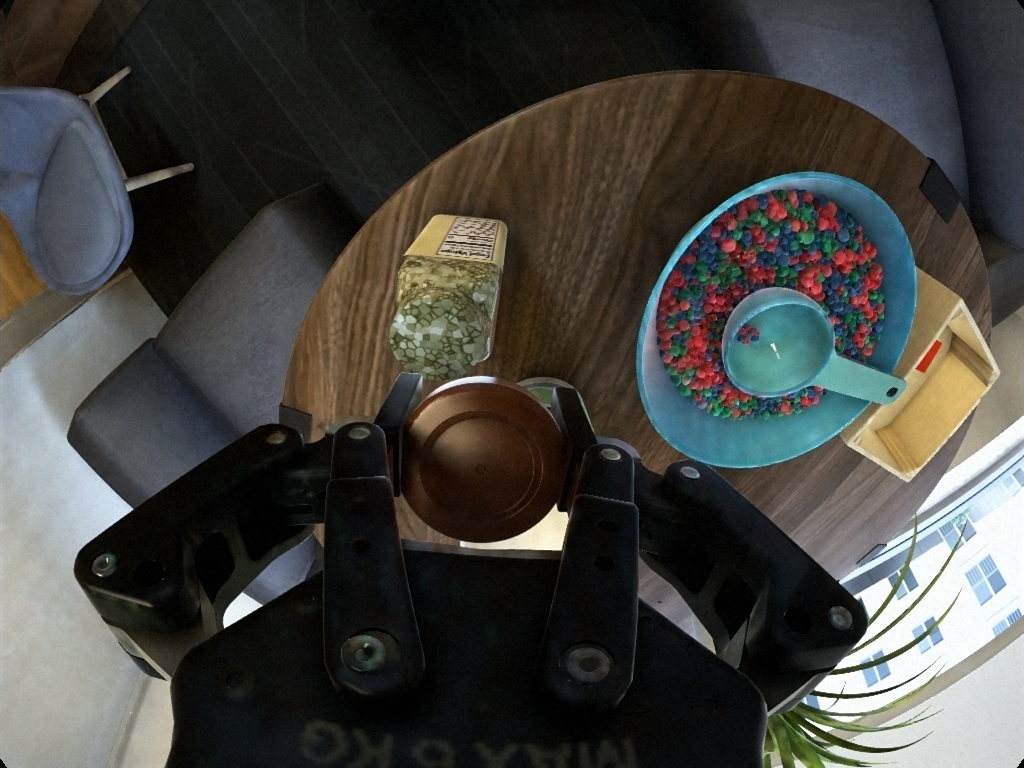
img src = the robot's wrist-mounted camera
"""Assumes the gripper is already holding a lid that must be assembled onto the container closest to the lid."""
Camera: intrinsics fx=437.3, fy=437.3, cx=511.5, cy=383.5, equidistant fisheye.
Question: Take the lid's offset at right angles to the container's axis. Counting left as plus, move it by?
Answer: 21.8 mm
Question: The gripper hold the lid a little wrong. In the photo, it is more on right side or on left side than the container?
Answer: Right side
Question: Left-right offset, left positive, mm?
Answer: -21.8 mm
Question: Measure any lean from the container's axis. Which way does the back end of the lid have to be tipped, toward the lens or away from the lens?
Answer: Away from the lens
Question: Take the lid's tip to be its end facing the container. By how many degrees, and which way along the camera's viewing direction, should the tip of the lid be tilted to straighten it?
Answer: 26.4° toward the camera
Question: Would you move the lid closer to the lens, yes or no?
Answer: Yes
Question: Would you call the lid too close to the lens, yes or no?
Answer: No
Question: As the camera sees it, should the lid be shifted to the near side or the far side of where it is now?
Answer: the near side
